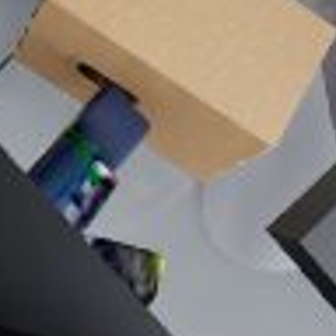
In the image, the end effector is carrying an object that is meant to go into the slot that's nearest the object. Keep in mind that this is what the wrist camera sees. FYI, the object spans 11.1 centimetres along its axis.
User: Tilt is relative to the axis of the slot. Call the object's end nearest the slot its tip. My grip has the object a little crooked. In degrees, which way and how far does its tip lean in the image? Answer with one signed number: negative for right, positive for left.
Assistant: -9°
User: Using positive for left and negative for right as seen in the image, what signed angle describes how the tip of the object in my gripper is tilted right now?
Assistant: -9°
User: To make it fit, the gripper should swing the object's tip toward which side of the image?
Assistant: Left
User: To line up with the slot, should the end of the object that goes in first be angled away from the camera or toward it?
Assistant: toward
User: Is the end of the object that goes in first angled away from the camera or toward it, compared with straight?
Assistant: away
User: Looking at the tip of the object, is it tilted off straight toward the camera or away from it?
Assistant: Away
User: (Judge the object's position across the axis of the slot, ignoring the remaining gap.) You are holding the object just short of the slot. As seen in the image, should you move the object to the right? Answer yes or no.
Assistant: No
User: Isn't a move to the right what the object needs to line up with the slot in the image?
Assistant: No
